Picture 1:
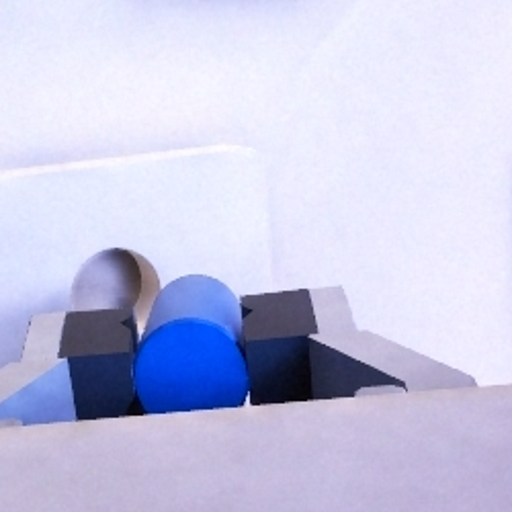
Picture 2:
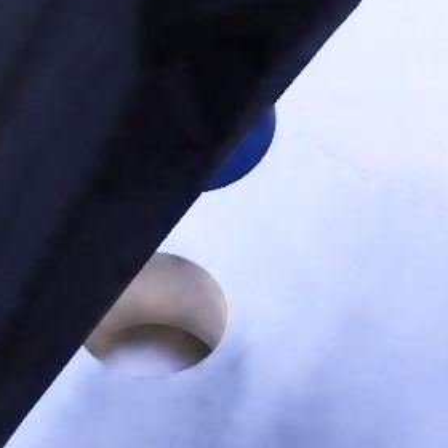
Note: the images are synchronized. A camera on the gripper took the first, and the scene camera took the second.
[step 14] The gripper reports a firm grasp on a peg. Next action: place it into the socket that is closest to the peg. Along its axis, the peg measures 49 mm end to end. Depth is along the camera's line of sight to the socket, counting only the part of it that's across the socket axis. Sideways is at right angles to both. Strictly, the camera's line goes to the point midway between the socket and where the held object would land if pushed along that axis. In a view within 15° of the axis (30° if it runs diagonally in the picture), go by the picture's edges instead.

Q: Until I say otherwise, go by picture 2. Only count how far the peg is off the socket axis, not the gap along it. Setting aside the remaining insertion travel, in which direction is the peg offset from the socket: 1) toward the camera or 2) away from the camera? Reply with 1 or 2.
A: 2
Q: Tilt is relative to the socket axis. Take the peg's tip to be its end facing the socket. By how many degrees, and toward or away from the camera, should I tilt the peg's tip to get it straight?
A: 14 degrees, toward the camera.
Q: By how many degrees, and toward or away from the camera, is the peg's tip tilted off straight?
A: 14 degrees, away from the camera.
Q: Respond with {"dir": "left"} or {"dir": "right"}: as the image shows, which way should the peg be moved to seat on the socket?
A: {"dir": "left"}
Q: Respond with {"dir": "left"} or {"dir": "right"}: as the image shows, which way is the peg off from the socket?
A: {"dir": "right"}
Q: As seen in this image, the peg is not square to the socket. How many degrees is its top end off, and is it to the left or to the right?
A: 13 degrees, to the left
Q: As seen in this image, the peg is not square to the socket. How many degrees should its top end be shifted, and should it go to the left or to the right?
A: 13 degrees, to the right
